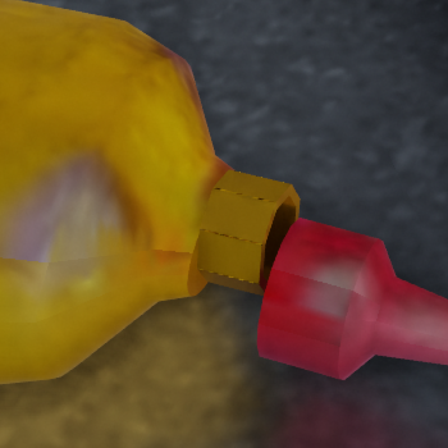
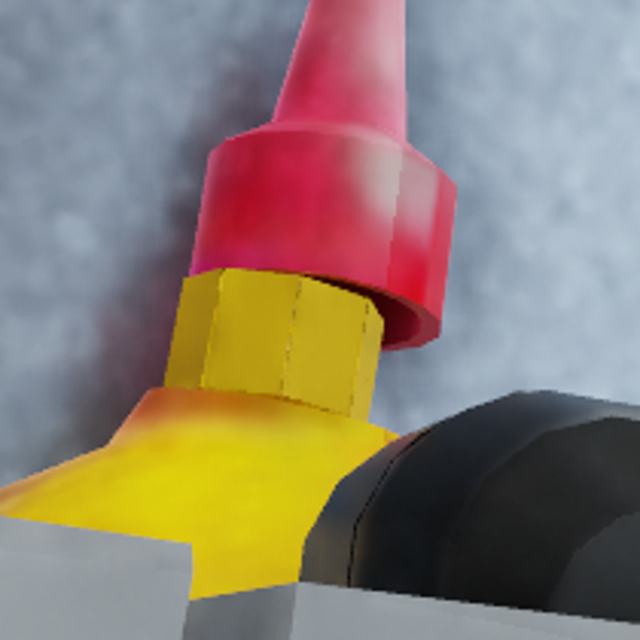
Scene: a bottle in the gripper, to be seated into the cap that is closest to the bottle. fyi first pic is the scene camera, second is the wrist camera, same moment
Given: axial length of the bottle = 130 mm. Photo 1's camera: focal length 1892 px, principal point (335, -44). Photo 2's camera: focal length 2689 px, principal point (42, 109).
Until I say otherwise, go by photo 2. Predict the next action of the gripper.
Tilt the bottle's rear end 2.7° towards the camera, pivoting on its leading end. Move the bottle 2.4 mm right and 6.0 mm away from the camera. Then slide it straight in.
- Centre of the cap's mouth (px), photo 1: (283, 287)
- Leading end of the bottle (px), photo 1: (280, 240)
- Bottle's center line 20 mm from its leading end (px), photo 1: (143, 207)
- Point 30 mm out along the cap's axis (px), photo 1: (81, 229)
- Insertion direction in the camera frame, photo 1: [0.94, 0.22, -0.25]
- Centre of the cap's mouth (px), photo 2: (314, 309)
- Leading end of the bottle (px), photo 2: (284, 300)
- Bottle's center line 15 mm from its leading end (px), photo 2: (249, 495)
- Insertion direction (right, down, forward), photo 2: [0.19, -0.92, 0.35]
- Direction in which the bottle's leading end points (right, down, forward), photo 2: [0.19, -0.93, 0.31]
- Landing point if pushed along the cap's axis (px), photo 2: (287, 280)
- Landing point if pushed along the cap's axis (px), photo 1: (291, 243)
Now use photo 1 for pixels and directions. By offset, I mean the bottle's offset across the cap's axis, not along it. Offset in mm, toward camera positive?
2.7 mm
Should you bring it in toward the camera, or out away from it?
Out away from it
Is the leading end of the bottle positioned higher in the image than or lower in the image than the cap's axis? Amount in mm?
5.8 mm higher
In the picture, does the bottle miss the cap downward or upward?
It misses upward in the picture.
